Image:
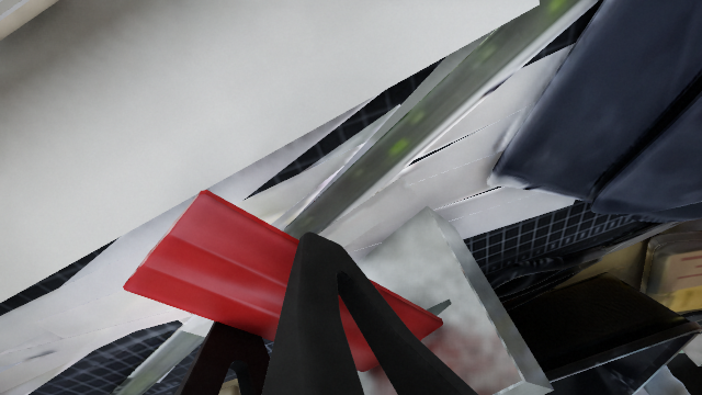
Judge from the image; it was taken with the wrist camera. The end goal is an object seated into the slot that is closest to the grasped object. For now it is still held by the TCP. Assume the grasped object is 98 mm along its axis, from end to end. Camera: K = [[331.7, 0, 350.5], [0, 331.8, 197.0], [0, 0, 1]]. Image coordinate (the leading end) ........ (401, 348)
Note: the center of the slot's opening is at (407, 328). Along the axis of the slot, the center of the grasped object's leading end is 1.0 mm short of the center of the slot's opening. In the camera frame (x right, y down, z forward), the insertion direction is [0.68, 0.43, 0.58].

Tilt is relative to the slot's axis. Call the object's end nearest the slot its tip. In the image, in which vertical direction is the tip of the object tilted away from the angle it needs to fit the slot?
Down

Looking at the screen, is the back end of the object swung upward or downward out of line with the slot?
upward

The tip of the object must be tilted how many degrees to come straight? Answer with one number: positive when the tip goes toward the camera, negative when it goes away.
-5°

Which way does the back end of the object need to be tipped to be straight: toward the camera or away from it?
The back end needs to be tipped toward the camera.

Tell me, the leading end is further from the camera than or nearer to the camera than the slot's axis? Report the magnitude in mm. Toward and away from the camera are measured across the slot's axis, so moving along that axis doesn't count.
0 mm

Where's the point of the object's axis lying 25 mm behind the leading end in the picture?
(357, 329)

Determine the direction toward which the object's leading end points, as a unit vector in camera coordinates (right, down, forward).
[0.72, 0.50, 0.49]

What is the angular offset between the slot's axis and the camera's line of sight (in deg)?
37

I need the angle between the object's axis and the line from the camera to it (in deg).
42

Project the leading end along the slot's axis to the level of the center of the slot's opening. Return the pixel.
(403, 348)

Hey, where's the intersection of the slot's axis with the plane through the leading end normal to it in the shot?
(405, 328)

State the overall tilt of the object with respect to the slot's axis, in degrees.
7
